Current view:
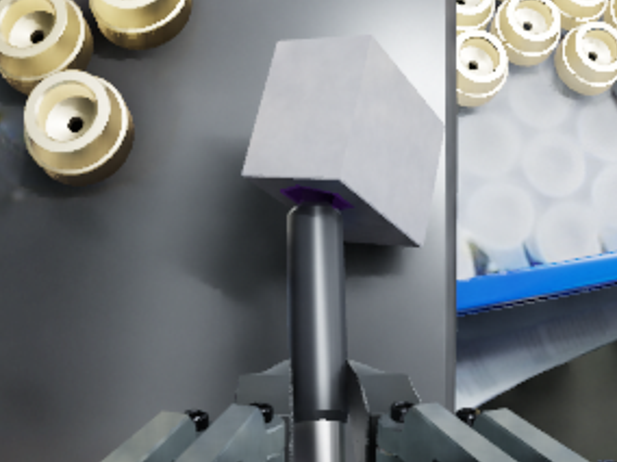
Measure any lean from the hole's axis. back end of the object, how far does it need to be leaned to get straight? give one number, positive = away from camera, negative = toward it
+9°
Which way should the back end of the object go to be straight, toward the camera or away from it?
Away from the camera, by 9°.
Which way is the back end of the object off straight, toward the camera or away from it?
Toward the camera, by 9°.
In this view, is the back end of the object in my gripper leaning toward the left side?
No
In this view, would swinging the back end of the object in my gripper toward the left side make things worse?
No
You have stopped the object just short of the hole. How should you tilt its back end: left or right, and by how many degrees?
Left, 13°
